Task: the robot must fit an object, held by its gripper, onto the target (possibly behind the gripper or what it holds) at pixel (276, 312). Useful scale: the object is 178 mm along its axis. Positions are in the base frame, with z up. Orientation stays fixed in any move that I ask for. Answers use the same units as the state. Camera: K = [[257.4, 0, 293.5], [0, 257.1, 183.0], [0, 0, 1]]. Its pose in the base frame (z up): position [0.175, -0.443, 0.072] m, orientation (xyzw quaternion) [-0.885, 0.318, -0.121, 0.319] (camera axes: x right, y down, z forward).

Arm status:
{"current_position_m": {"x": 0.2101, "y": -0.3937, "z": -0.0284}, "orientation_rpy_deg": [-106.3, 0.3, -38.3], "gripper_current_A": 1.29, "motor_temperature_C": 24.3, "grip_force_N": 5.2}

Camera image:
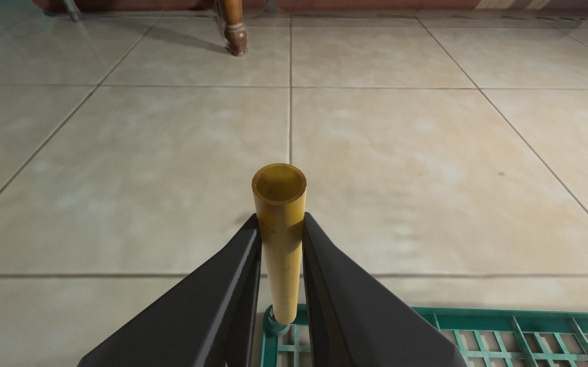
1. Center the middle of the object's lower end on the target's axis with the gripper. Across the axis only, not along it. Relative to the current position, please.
{"x": -0.0052, "y": 0.0059, "z": 0.0000}
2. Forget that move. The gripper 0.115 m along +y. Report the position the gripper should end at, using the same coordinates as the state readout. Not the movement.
{"x": 0.2101, "y": -0.2787, "z": -0.0284}
